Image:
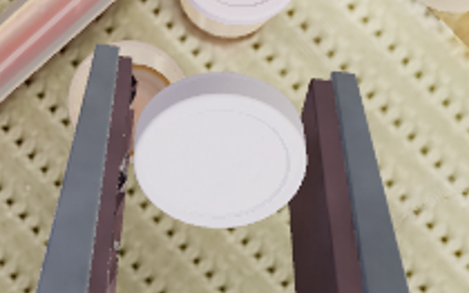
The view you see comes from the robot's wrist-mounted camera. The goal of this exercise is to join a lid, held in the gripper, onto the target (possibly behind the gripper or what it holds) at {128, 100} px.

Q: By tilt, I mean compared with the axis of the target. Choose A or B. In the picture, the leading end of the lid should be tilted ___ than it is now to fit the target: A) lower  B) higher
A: A

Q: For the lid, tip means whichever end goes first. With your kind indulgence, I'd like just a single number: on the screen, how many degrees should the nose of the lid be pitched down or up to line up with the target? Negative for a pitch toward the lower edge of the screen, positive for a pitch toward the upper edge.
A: -39°

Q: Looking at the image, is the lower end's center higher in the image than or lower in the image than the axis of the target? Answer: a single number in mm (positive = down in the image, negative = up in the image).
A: 7.9

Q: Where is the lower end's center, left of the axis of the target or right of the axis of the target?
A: right

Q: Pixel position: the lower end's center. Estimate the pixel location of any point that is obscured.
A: (218, 140)

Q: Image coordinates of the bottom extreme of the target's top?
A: (128, 162)

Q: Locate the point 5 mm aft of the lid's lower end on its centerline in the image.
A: (219, 163)

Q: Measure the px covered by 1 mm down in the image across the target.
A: 5.7

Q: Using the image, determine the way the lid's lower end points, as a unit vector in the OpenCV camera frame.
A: [0.06, -0.59, 0.81]

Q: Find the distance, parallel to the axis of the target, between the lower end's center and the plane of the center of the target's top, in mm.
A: Unclear when looking along the axis: probably 22 to 40 mm. A side view would settle it.

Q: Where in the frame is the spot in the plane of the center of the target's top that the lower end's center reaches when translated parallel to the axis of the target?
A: (207, 145)

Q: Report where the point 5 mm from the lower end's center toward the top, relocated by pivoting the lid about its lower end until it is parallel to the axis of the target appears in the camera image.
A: (221, 139)

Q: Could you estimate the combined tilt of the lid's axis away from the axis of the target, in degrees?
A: 40
